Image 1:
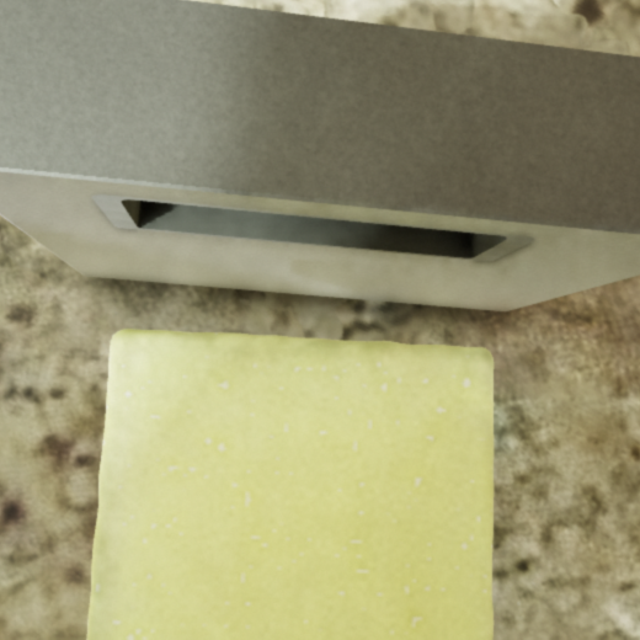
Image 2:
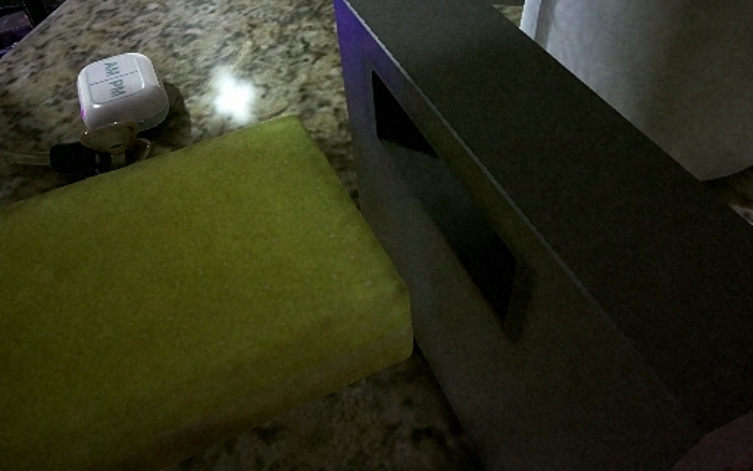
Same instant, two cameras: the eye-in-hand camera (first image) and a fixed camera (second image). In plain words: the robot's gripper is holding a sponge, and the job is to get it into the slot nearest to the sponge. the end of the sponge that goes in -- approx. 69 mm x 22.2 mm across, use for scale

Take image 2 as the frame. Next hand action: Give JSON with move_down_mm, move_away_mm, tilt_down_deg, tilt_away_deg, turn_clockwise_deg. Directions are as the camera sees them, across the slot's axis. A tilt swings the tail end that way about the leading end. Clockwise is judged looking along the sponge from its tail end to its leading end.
{"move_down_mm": -0.9, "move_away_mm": -1.7, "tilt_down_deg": -1, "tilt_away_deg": 2, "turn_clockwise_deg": 5}
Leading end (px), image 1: (303,339)
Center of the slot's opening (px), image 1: (314,231)
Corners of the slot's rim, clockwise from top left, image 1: (119,198), (513,236), (471,258), (137,227)
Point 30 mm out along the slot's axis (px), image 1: (303,388)
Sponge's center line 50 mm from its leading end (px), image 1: (291,614)
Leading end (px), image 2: (351,216)
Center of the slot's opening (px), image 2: (431,183)
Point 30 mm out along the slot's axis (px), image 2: (313,226)
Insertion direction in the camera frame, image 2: [0.92, -0.34, 0.20]
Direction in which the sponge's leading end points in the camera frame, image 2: [0.91, -0.35, 0.23]
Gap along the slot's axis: 2.1 cm
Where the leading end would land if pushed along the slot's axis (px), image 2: (430,188)
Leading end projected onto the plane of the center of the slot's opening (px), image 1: (311,233)
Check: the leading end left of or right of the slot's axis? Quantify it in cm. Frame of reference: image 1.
Left, 0.1 cm
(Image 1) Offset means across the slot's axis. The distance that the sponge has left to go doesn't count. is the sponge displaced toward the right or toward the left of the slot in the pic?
toward the left
